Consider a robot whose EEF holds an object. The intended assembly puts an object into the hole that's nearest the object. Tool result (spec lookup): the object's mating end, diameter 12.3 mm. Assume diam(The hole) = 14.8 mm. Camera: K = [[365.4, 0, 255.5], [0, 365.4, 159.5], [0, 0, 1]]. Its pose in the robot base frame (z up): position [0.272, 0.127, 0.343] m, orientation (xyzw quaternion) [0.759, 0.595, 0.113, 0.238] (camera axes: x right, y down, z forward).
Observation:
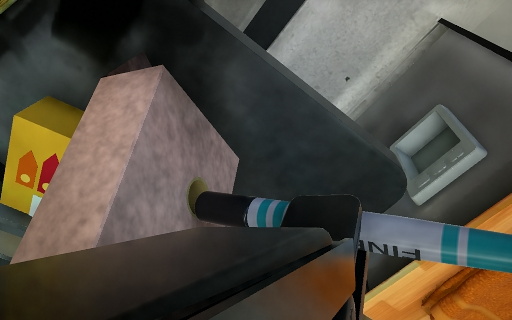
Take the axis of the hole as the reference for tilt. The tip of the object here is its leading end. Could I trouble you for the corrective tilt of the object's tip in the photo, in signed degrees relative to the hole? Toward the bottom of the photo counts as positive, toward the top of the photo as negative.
+7°
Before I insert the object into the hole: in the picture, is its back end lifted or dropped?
Dropped
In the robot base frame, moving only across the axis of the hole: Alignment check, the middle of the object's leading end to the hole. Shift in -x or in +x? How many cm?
0.0 cm
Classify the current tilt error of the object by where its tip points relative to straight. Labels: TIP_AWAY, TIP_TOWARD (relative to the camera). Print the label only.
TIP_AWAY
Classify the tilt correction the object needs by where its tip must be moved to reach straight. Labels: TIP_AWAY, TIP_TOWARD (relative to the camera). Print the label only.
TIP_TOWARD
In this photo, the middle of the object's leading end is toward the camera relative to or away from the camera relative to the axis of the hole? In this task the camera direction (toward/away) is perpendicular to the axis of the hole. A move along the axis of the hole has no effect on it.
Toward
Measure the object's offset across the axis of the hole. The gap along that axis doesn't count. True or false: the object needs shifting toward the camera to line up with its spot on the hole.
False
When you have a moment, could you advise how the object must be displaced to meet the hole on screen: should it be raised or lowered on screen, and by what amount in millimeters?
Raised, 3 mm
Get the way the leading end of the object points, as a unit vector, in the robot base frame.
[0.00, -0.91, -0.41]
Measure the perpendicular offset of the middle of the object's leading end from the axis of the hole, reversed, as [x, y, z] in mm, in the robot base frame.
[0.0, 1.2, -5.6]
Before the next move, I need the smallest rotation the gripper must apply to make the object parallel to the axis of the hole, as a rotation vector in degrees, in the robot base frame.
[-12, 0, 0]
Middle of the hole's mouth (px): [198, 197]
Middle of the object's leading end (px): [203, 205]
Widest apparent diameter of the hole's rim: 36 px
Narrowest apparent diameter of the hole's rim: 20 px
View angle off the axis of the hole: 57 deg
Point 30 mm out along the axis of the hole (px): [264, 195]
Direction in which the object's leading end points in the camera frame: [-0.83, -0.04, 0.56]
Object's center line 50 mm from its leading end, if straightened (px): [326, 203]
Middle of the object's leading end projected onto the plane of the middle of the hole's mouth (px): [192, 206]
